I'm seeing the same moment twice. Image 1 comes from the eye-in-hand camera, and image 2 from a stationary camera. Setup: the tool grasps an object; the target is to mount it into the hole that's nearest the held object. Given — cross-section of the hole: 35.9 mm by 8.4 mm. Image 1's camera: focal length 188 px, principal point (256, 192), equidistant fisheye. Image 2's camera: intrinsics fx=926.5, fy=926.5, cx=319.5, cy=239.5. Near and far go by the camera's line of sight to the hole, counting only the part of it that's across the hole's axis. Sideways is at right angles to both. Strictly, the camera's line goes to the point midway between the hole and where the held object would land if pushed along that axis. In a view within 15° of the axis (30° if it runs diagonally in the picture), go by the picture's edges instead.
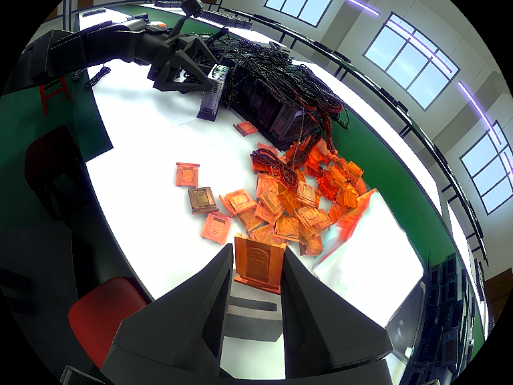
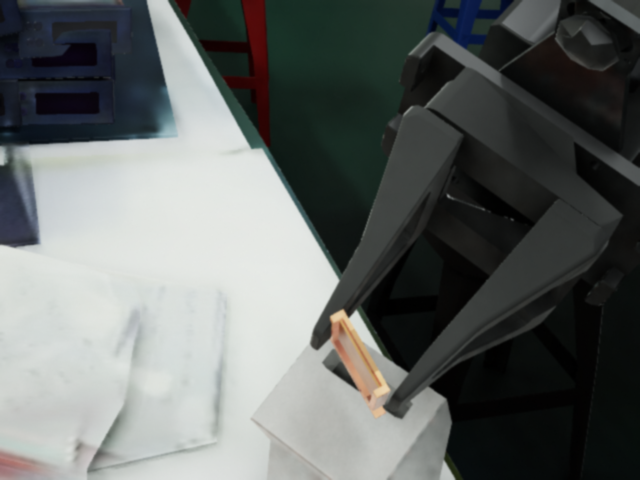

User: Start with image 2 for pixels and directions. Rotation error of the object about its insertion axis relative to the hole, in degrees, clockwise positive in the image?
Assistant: +23
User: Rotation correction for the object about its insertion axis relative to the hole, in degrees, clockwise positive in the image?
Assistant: -23
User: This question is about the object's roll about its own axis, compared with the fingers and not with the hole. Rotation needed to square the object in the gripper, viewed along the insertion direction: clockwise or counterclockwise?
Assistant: Counterclockwise
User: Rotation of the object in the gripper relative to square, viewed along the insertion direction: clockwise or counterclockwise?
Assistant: Clockwise
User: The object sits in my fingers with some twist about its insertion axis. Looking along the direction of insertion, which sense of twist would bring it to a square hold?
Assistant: Counterclockwise
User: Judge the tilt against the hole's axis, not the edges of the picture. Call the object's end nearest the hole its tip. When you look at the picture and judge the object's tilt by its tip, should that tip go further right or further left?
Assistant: The tip should go further right.
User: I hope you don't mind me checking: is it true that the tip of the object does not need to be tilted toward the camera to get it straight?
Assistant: No
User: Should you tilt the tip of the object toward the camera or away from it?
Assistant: toward
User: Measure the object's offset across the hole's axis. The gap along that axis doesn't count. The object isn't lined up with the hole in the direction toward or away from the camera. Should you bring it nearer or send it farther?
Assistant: Farther
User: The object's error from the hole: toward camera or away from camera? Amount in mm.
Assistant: Toward camera, 1.1 mm.
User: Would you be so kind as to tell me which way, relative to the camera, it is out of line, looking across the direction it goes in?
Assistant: Toward the camera
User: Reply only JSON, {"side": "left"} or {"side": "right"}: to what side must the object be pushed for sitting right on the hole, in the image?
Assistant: {"side": "right"}
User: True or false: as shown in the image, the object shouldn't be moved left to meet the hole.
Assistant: True
